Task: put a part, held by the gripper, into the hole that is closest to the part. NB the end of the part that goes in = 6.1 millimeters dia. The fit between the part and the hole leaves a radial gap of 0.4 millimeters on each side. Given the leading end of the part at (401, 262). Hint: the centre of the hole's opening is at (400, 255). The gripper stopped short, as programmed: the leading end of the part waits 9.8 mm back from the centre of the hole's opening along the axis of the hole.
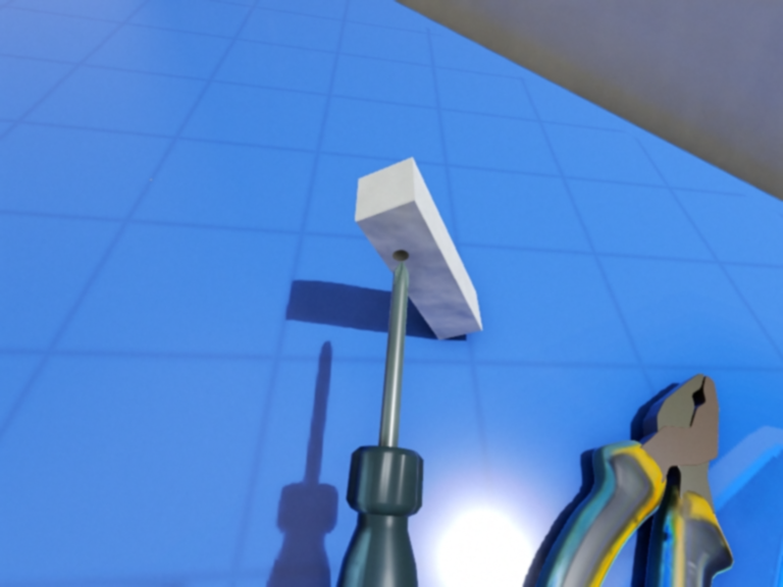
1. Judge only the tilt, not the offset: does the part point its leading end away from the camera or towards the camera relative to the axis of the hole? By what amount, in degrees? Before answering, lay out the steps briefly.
Leading end at (401, 262)
50 mm back along its center line: (392, 388)
If it were straight, that would be at (404, 381)
The difference has a component of 9.9 px away from the camera
At about 1.32 px/mm, that's 9.9 / 1.32 = 7.5 mm
Its tail end leans asin(7.5 / 50) = 9° that way, so its leading end points towards the camera
=> Towards, 9°

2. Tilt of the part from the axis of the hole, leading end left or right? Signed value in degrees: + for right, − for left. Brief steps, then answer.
Leading end at (401, 262)
50 mm back along its center line: (392, 388)
If it were straight, that would be at (404, 381)
The difference has a component of 12.0 px left
At about 3.11 px/mm, that's 12.0 / 3.11 = 3.9 mm
Its tail end leans asin(3.9 / 50) = 4° that way, so its leading end points right
=> 4

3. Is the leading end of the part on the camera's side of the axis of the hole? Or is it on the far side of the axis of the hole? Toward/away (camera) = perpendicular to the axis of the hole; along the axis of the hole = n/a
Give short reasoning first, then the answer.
Leading end at (401, 262), hole at (400, 255)
Gap along the axis ≈ 9.8 mm
Pushed straight in, it lands at (401, 245)
Its miss has a component of 10.6 px towards the camera
Scale that way ≈ 1.69 px/mm
Offset = 10.6 / 1.69 = 6.3 mm
=> Camera's side

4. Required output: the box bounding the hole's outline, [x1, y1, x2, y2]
[392, 249, 408, 261]

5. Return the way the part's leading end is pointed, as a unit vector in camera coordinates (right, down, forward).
[0.07, -0.87, 0.48]
